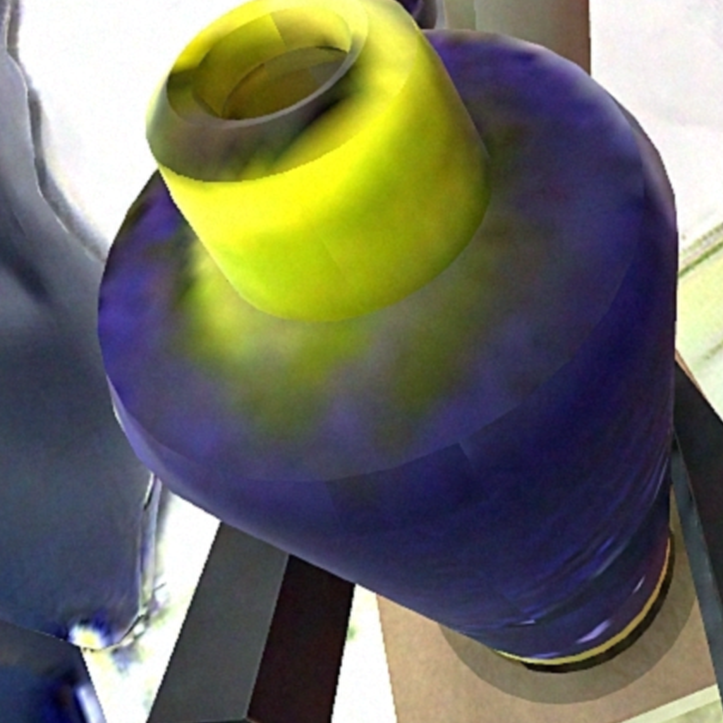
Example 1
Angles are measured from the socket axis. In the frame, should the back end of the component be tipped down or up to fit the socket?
up
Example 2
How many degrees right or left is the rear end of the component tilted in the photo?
6° right.
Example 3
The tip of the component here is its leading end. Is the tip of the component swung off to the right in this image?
No.
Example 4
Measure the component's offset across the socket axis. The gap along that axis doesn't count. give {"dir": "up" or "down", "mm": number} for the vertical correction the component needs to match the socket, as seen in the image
{"dir": "down", "mm": 0.7}
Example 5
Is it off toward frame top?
Yes
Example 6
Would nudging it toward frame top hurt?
Yes
